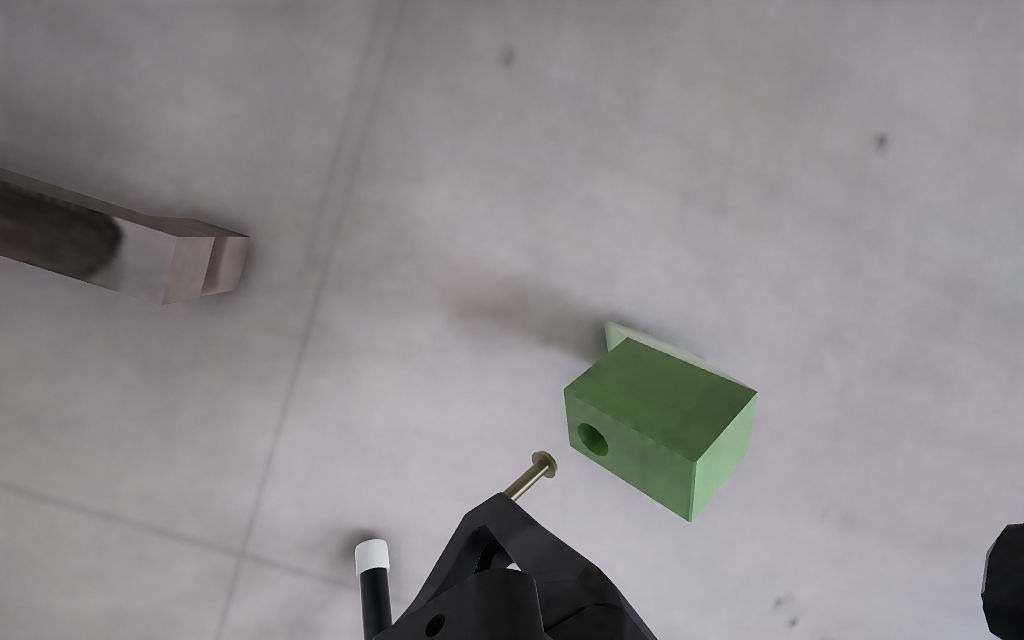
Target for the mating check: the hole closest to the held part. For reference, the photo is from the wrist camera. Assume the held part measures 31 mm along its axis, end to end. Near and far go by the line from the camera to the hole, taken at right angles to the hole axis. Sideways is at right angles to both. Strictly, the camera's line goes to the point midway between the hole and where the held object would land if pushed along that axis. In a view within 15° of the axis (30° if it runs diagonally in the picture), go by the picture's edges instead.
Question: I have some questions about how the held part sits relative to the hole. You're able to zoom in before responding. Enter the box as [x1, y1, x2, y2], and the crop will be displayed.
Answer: [500, 400, 640, 540]
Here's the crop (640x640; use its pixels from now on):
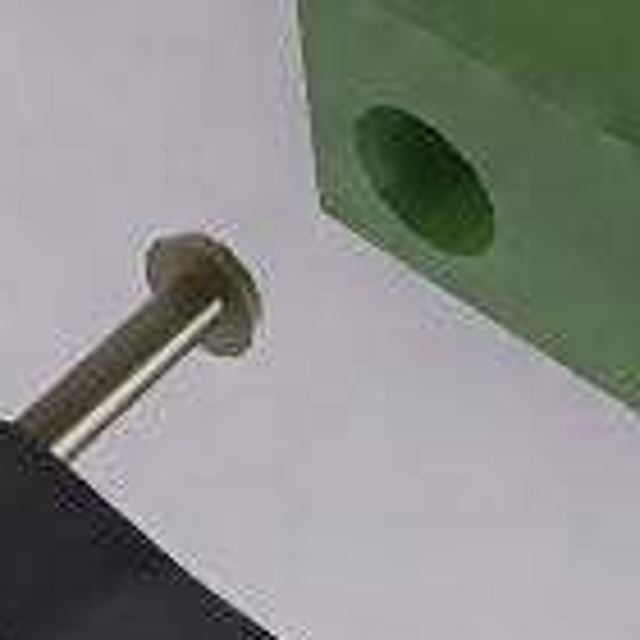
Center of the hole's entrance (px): (423, 181)
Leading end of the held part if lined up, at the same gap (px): (307, 289)
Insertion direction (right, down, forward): [0.72, -0.47, 0.51]
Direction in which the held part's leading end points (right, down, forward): [0.67, -0.41, 0.62]
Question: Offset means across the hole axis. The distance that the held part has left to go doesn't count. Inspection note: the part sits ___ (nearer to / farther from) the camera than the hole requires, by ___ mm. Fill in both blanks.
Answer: Farther from, 9.0 mm
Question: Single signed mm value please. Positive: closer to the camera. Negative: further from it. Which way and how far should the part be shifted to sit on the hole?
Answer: 9.0
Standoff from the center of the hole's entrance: 12.8 mm
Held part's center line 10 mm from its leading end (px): (135, 356)
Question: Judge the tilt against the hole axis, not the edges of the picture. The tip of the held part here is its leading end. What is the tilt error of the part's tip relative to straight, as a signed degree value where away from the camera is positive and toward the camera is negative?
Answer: +7.6°
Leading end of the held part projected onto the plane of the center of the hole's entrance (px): (337, 173)
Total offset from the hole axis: 10.1 mm
